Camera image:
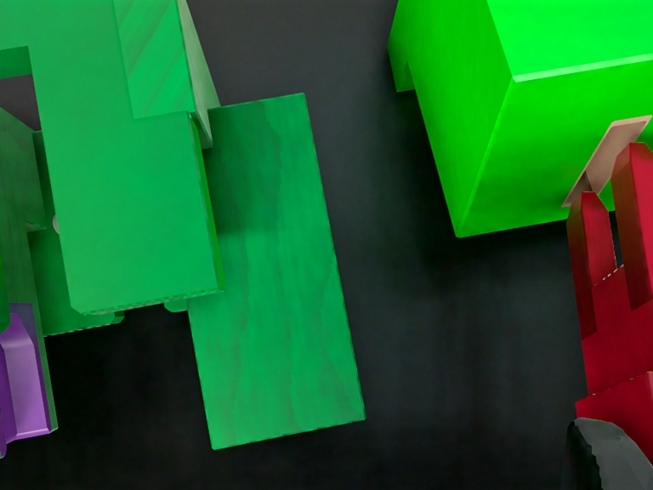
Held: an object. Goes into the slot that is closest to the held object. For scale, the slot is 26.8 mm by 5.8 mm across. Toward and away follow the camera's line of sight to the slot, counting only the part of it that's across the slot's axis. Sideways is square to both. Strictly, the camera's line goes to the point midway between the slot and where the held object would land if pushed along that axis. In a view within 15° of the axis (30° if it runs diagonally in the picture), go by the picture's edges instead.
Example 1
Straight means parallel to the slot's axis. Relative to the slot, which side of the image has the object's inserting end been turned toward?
Right
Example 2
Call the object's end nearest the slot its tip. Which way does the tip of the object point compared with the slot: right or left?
Right
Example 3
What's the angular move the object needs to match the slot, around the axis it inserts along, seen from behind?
5 degrees counterclockwise
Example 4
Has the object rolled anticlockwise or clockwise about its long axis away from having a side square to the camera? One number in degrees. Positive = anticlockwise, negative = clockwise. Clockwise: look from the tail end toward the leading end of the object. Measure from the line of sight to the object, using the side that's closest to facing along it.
-27
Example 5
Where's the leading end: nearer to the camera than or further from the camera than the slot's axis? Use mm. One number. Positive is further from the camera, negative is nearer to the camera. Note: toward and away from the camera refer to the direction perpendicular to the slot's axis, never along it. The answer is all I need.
0.2
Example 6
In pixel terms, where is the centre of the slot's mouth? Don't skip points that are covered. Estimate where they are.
[602, 165]
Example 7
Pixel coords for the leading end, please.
[605, 174]
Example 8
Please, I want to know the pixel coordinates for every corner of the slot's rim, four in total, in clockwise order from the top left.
[611, 126], [647, 120], [594, 198], [564, 203]
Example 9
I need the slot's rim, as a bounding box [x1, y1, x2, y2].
[564, 120, 647, 203]
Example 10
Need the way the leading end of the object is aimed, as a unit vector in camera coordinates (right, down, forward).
[-0.02, -0.94, 0.34]
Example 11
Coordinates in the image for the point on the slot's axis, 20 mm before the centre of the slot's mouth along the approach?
[642, 274]
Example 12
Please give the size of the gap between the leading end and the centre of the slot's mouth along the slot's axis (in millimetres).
1.5 mm
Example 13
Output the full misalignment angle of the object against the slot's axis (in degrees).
10°
